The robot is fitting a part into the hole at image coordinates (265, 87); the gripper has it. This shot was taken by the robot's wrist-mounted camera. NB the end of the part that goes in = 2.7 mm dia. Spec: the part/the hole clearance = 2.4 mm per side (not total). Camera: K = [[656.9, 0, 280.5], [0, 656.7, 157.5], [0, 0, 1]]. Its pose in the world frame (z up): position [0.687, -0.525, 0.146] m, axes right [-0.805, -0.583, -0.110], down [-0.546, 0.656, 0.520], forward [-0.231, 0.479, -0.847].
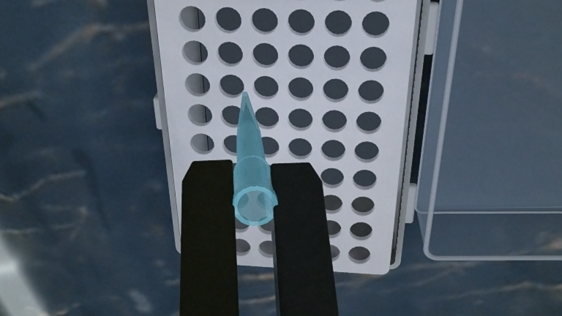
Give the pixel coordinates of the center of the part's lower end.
x=245, y=93
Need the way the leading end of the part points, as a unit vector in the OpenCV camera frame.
[-0.08, -0.42, 0.90]
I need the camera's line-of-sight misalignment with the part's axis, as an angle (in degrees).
19
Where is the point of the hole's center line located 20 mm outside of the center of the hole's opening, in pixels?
x=256, y=118
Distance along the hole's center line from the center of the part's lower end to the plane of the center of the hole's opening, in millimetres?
3.8 mm
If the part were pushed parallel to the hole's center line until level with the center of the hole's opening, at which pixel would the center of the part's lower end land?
x=247, y=88
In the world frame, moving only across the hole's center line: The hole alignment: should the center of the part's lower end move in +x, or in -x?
-x
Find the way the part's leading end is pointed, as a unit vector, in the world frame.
[0.08, 0.20, -0.98]
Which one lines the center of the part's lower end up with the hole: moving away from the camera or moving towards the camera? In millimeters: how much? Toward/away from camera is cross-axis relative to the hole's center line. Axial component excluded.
2.2 mm towards
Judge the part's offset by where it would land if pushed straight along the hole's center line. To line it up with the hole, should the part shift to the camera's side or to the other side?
the camera's side
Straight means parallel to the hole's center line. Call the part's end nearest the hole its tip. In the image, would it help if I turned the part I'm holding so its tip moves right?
Yes
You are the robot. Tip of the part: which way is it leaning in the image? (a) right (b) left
b
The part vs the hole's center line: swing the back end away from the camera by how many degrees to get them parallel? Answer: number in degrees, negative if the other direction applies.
10
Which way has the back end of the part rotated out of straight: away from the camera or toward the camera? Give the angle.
Toward the camera, 10°
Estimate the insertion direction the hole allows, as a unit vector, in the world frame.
[0.00, 0.00, -1.00]
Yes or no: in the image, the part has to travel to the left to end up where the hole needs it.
No
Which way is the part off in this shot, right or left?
It's off to the left.
